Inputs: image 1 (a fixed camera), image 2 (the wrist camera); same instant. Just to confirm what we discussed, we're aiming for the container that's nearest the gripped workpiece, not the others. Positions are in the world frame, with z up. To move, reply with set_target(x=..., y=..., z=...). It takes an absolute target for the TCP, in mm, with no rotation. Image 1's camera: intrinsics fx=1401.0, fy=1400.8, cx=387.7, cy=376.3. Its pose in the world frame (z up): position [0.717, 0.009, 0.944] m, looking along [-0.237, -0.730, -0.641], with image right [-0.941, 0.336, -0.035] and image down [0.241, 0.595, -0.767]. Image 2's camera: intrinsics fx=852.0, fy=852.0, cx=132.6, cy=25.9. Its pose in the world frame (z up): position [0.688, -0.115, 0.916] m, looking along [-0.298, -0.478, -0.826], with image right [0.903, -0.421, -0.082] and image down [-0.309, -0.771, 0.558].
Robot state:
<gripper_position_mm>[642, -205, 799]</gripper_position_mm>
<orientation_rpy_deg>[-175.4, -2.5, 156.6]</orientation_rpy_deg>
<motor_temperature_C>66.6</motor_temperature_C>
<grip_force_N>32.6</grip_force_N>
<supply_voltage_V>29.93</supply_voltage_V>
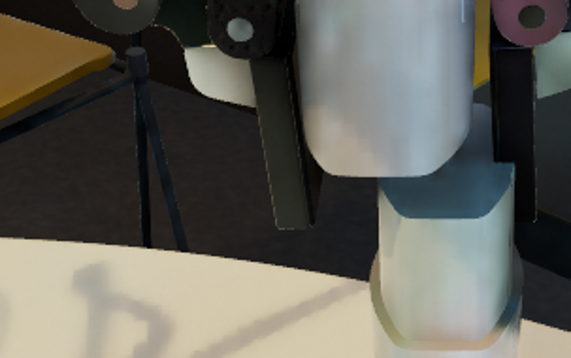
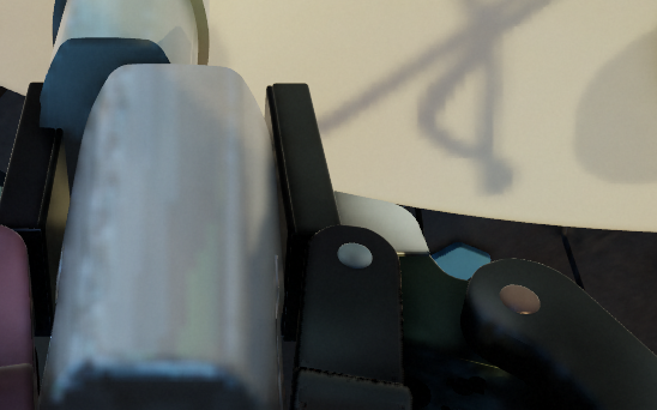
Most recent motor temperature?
66.6 C
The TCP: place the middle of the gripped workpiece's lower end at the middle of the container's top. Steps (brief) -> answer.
Now at [642, -205, 799]
Move by [-9, 4, -8]
x: 642 - 9 = 633
y: -205 + 4 = -201
z: 799 - 8 = 791
Answer: set_target(x=633, y=-201, z=791)
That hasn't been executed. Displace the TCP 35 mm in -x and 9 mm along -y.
set_target(x=607, y=-214, z=799)
